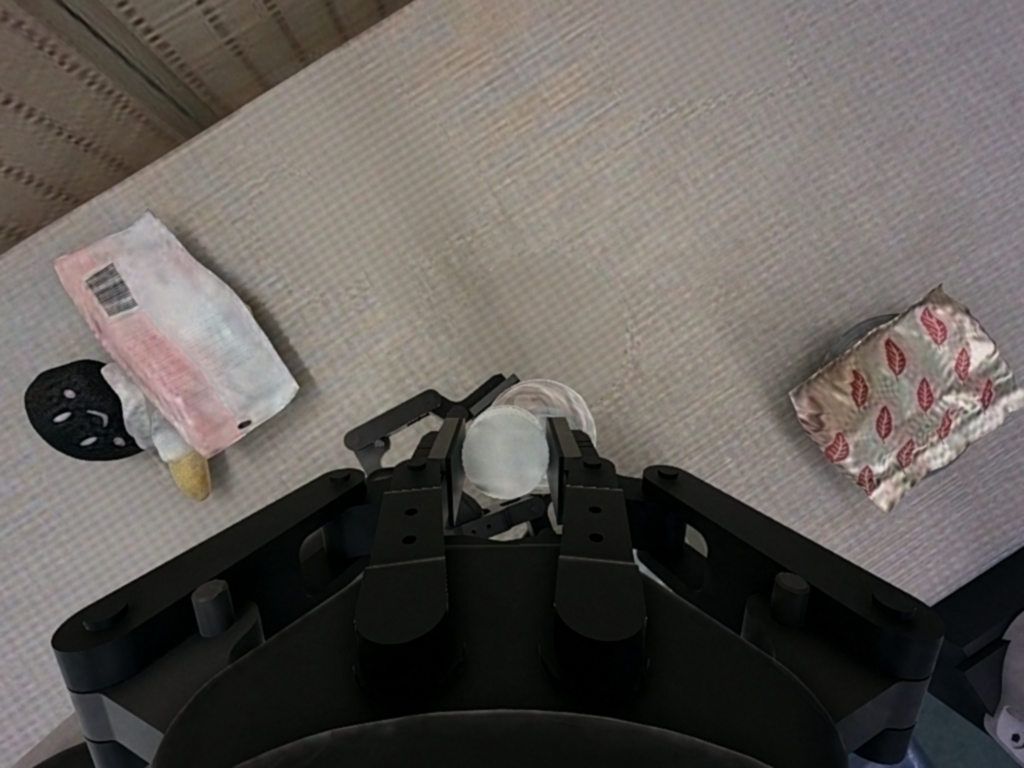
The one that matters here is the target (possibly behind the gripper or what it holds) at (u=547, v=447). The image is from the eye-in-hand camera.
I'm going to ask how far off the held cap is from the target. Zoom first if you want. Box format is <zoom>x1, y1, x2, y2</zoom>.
<zoom>360, 320, 580, 540</zoom>
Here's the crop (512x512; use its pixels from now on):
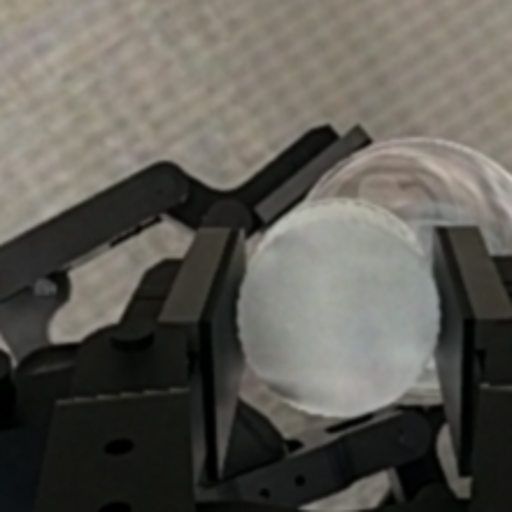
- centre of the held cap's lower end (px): [339, 293]
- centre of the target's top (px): [435, 297]
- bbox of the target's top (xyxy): [363, 224, 508, 369]
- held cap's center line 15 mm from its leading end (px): [337, 316]
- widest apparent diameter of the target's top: 147 px
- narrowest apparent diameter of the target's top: 144 px
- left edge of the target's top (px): [362, 297]
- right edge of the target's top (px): [509, 297]
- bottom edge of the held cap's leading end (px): [339, 386]
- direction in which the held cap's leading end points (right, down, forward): [0.01, -0.09, 1.00]
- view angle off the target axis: 9 degrees
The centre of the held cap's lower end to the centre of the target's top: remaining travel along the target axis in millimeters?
Hard to tell when looking along the axis: probably 4 to 22 mm. A look from the side would settle it.
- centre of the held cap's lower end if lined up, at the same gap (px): [441, 305]
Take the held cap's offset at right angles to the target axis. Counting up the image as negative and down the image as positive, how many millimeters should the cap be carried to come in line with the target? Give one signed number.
+2.1 mm
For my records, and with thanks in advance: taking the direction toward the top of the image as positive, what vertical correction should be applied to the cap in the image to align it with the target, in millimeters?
-2.1 mm
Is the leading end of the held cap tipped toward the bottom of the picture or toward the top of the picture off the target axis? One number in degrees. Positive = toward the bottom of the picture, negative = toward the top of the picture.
-6
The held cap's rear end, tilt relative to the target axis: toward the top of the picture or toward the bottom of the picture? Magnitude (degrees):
down, 6 degrees
